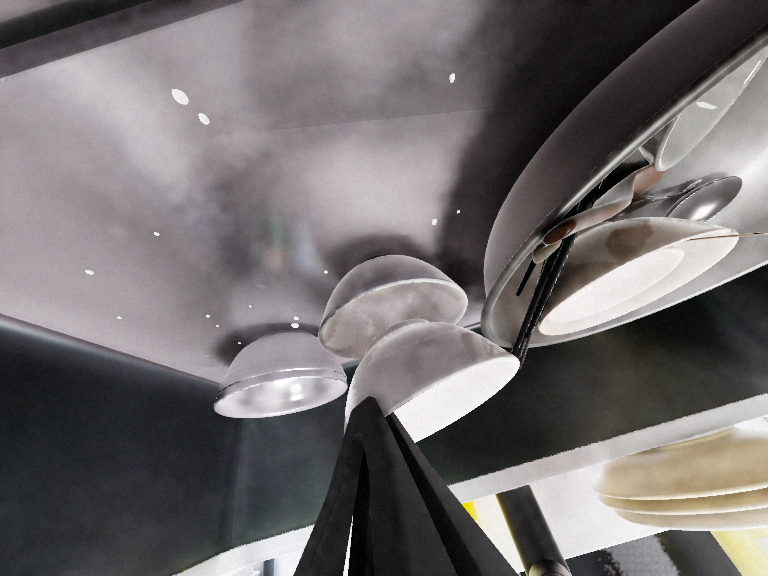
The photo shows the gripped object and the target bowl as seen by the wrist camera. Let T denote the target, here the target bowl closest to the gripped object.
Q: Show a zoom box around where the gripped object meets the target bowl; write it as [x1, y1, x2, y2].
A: [250, 250, 510, 510]
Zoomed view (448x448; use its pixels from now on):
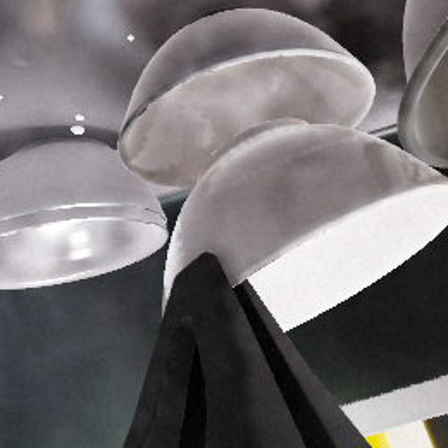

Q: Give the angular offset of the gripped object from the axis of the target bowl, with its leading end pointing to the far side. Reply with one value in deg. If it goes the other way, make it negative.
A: 5

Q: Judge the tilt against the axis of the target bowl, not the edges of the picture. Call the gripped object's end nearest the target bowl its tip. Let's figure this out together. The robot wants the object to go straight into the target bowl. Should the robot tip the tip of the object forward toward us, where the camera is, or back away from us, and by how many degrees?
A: Forward toward us, 5 degrees.

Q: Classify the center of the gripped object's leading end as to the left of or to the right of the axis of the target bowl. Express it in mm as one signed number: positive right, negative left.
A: -1
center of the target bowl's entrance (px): (251, 134)
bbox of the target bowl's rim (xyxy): [125, 57, 369, 186]
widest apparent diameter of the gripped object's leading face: 128 px
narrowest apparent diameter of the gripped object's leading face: 58 px
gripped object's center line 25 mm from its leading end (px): (283, 211)
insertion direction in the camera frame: [-0.23, -0.79, 0.57]
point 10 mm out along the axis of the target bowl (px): (257, 154)
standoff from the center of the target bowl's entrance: 12 mm
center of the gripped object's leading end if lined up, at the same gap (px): (258, 158)
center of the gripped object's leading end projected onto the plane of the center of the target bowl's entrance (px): (249, 134)
